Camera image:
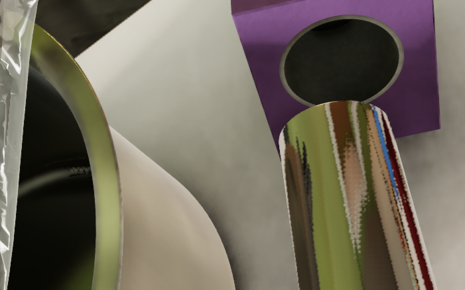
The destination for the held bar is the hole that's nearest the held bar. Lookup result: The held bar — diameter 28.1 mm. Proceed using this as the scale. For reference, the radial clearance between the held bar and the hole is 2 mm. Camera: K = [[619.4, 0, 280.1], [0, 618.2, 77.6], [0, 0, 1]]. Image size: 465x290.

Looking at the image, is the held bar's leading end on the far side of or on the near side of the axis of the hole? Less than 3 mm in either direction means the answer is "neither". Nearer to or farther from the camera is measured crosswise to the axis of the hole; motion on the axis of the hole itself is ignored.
neither
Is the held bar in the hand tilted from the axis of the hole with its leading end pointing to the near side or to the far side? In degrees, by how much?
8 degrees to the near side
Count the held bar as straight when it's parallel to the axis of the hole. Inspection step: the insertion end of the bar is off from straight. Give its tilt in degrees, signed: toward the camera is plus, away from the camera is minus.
8°
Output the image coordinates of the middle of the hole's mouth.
(341, 65)
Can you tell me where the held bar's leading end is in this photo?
(334, 134)
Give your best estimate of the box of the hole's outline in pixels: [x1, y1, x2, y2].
[284, 18, 398, 107]
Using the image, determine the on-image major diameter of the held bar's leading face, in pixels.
113
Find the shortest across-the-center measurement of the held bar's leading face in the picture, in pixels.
63
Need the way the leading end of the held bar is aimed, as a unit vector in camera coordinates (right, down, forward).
[-0.11, -0.76, 0.64]
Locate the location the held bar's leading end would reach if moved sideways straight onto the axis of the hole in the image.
(357, 129)
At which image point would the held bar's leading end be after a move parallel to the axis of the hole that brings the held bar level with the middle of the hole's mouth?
(321, 71)
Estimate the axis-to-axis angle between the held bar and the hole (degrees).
8
